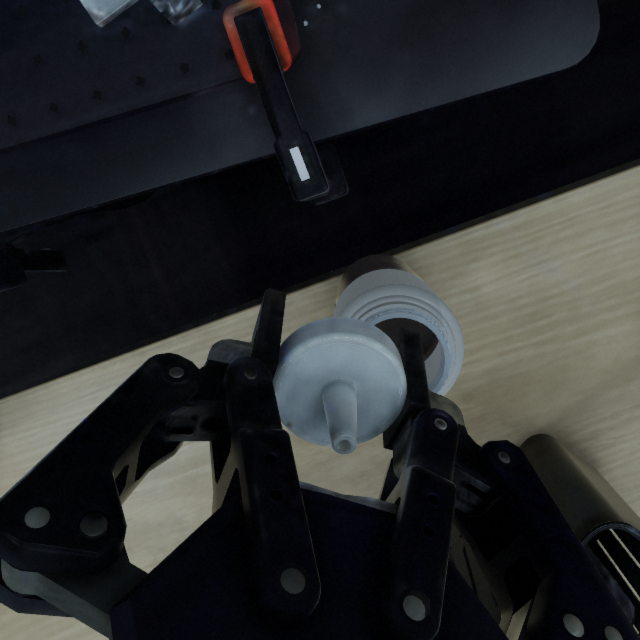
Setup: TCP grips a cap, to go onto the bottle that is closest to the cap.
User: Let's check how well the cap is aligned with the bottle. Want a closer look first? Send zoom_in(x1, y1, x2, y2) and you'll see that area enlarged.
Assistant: zoom_in(200, 180, 520, 500)
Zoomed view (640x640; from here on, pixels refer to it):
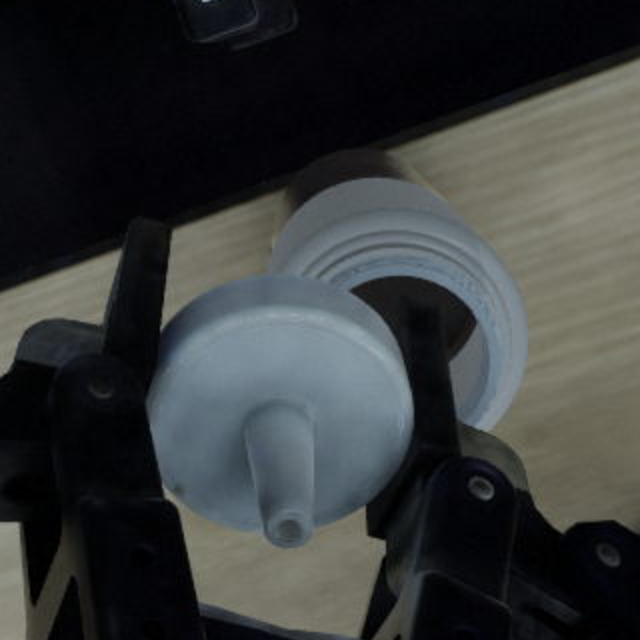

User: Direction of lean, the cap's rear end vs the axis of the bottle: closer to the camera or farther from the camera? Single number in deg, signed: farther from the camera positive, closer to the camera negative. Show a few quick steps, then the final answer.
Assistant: If it were straight, the cap would be seen about 16° from end-on
It's seen about 32° from end-on
Its rear end leans 32 - 16 = 16° farther from the camera, so its leading end points closer to the camera
So: +16

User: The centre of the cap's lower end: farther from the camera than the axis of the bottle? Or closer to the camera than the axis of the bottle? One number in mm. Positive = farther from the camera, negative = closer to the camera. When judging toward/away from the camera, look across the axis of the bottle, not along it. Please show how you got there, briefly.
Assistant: Leading end at [274, 389], bottle at [398, 363]
Gap along the axis ≈ 19.2 mm
Pushed straight on, it lands at [277, 357]
Its miss has a component of 18.8 px closer to the camera
Scale that way ≈ 5.77 px/mm
Offset = 18.8 / 5.77 = 3.3 mm
So: -3.3

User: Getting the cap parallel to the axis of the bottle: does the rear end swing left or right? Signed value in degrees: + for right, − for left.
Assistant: -3

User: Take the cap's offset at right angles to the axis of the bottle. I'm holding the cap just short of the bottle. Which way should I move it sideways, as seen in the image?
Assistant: Right.

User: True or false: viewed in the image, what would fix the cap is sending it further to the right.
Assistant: True
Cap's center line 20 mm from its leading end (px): [282, 467]
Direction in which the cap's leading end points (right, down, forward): [-0.03, -0.45, 0.89]
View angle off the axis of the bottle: 16 degrees
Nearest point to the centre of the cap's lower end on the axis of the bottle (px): [408, 396]
